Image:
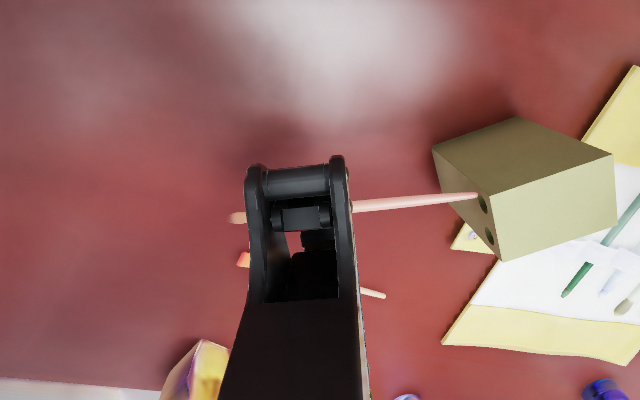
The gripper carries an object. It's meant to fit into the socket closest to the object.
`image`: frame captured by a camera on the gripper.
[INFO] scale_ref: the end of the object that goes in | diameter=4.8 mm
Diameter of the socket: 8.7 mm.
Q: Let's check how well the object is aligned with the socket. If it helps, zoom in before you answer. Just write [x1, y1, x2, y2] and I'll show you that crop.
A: [390, 130, 510, 250]
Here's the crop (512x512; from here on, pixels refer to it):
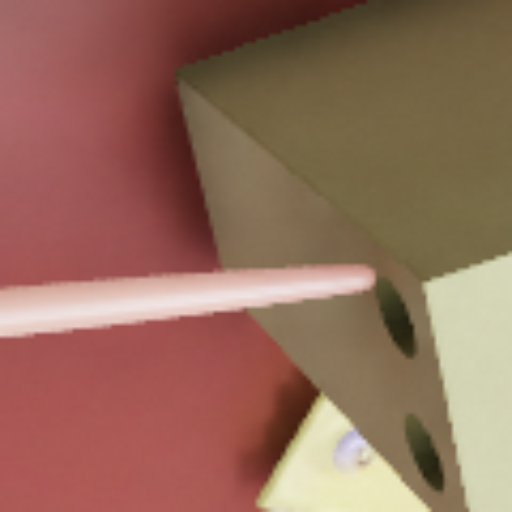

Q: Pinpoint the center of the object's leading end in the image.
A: (371, 276)

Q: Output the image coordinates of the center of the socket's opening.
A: (395, 316)

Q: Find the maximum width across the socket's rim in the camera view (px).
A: 88

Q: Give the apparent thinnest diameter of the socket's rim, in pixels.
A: 26

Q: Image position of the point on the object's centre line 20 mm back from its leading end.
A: (166, 296)

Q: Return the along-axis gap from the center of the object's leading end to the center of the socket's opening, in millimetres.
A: 1.4

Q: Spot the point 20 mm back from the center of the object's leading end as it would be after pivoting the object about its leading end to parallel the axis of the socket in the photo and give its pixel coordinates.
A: (177, 342)

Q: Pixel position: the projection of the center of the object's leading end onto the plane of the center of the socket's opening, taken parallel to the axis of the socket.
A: (385, 271)

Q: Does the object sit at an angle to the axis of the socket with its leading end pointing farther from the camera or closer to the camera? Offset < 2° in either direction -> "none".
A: none

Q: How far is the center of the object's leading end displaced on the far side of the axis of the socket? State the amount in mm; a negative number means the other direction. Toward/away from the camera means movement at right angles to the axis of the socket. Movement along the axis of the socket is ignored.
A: -2.2

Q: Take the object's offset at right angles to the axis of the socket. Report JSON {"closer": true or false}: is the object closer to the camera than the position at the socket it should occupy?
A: {"closer": true}

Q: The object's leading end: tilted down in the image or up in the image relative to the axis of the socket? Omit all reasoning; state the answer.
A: Down

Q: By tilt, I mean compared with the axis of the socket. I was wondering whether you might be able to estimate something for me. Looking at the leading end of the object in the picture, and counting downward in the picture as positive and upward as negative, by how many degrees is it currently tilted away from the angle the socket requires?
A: +14°
